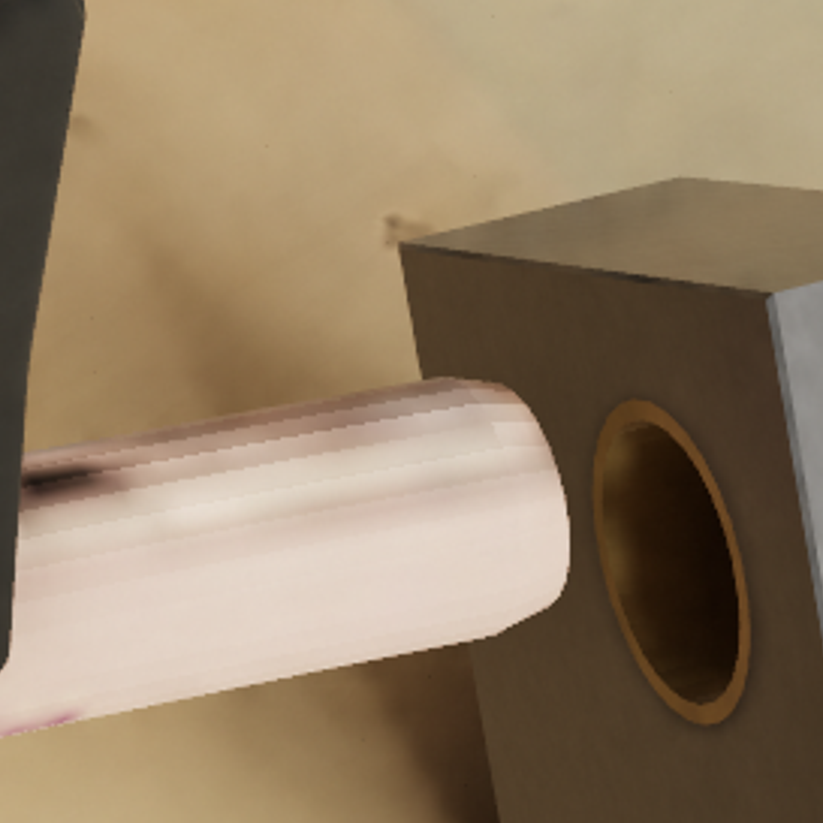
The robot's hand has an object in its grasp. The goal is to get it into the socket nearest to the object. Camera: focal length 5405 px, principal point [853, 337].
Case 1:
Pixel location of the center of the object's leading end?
[516, 494]
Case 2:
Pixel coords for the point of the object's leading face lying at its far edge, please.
[471, 507]
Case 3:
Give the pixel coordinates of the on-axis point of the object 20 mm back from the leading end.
[312, 544]
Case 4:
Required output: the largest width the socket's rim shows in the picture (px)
292
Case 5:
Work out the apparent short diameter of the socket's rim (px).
119
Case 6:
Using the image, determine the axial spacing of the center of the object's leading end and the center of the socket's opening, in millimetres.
17.0
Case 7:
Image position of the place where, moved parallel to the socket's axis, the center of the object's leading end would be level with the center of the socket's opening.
[683, 451]
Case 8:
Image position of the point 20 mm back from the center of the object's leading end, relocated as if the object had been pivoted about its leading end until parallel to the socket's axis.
[312, 547]
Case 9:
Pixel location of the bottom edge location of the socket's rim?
[706, 704]
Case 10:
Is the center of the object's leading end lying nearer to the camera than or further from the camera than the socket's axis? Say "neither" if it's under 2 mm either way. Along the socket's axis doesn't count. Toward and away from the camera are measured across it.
Nearer
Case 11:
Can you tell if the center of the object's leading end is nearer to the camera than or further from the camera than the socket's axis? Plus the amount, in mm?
9.2 mm nearer
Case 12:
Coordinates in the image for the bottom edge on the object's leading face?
[545, 610]
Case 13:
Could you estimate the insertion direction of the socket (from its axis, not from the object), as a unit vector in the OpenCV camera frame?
[0.86, -0.22, 0.45]
